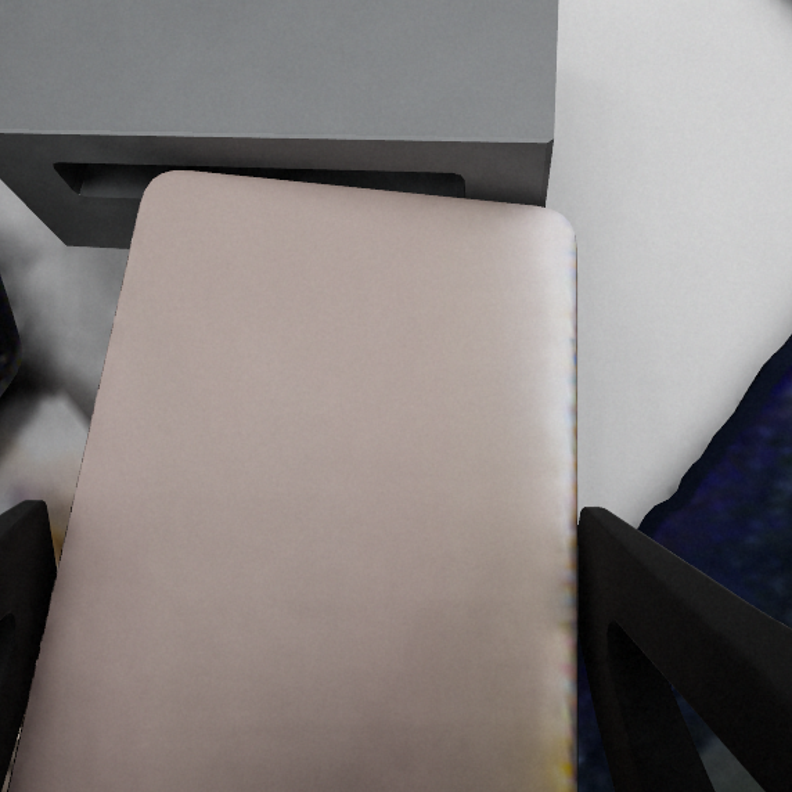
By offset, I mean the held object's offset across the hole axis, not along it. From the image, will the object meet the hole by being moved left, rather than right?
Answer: Yes
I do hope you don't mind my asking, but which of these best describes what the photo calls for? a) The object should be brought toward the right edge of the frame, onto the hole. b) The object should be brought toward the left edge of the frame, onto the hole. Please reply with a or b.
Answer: b
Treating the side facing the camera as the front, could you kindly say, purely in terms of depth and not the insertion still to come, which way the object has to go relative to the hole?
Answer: Toward the back
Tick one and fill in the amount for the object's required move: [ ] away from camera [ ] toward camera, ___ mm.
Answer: Away from camera, 4.9 mm
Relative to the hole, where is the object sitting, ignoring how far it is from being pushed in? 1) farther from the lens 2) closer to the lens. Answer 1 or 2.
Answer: 2
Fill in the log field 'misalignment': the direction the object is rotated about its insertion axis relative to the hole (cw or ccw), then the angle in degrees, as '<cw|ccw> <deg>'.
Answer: cw 10.3
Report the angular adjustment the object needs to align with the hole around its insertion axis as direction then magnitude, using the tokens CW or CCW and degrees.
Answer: CCW 10.3
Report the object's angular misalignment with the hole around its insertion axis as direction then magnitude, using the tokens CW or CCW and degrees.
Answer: CW 10.3
